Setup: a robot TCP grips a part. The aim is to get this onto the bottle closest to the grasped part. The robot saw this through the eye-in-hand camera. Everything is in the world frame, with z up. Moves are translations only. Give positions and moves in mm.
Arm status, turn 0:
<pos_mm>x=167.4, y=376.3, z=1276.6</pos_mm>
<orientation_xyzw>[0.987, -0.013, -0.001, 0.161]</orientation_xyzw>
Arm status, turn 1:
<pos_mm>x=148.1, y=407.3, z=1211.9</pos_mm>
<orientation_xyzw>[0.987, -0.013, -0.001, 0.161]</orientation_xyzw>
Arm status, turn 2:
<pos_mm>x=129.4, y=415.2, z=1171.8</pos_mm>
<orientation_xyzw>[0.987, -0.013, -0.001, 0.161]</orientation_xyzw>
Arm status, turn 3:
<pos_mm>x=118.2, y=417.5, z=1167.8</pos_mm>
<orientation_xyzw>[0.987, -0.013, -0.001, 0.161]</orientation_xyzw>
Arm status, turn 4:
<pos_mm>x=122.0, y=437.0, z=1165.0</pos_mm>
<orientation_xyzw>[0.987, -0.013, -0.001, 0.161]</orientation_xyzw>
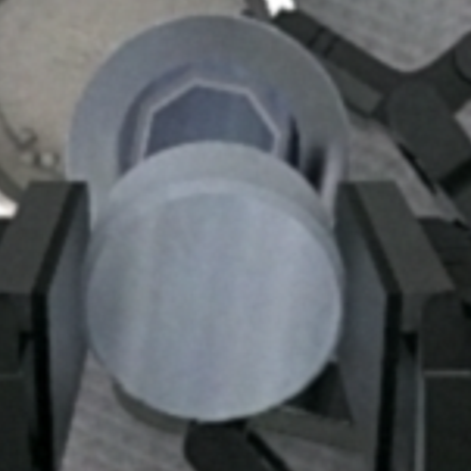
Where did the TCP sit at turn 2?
x=129.4, y=415.2, z=1171.8
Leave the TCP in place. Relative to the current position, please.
x=0.0, y=0.0, z=0.0
